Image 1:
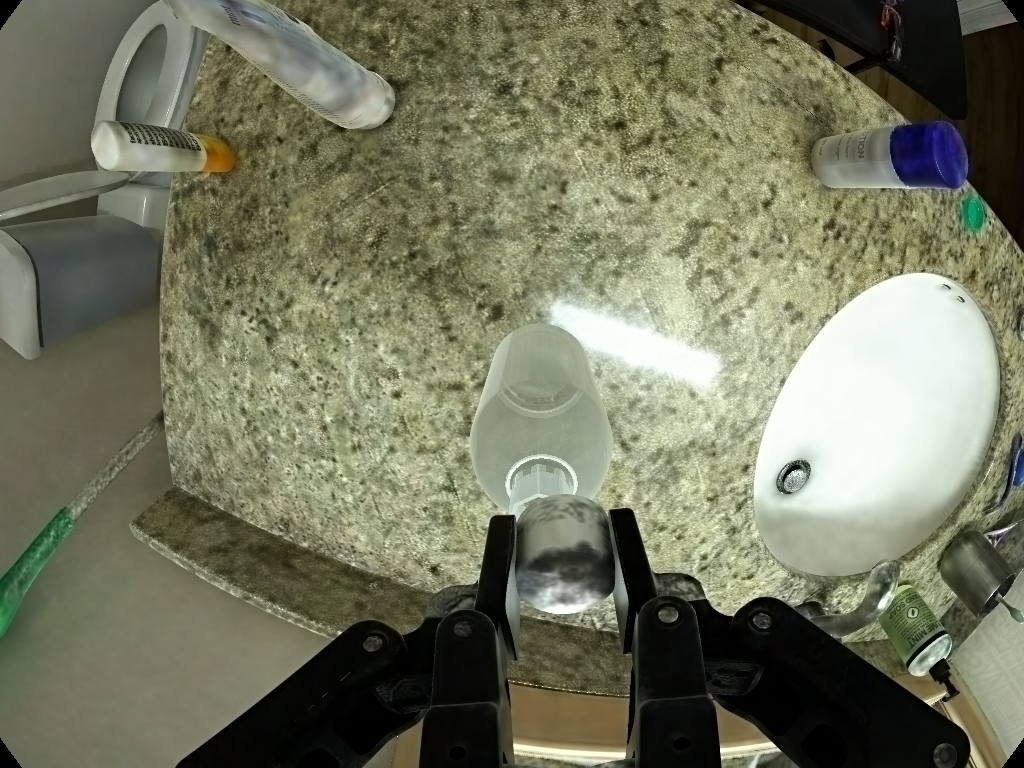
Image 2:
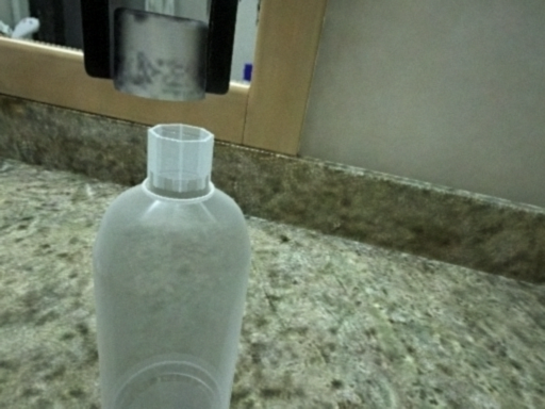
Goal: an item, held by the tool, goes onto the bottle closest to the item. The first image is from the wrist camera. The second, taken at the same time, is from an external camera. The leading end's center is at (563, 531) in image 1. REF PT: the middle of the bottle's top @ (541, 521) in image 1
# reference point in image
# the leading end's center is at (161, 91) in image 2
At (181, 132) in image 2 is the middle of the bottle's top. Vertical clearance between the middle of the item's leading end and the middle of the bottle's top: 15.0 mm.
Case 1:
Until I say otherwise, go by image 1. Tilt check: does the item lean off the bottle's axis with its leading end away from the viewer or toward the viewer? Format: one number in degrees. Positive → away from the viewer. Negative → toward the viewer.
-1
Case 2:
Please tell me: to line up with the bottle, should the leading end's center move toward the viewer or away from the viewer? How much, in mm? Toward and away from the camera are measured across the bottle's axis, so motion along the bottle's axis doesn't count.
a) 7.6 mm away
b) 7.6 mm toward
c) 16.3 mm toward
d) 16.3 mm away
a
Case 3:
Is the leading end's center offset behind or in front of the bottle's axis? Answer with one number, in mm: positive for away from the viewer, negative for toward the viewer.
-7.6
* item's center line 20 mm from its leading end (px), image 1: (565, 580)
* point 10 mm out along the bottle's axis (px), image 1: (541, 540)
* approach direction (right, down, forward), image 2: [-0.16, 0.89, 0.43]
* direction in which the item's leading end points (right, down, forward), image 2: [-0.16, 0.90, 0.41]
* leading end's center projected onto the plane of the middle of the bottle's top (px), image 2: (160, 136)
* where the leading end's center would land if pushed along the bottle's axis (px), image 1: (561, 502)
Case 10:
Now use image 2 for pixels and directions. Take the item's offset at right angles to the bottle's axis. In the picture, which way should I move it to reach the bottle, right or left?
right
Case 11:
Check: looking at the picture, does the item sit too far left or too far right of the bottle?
Too far left
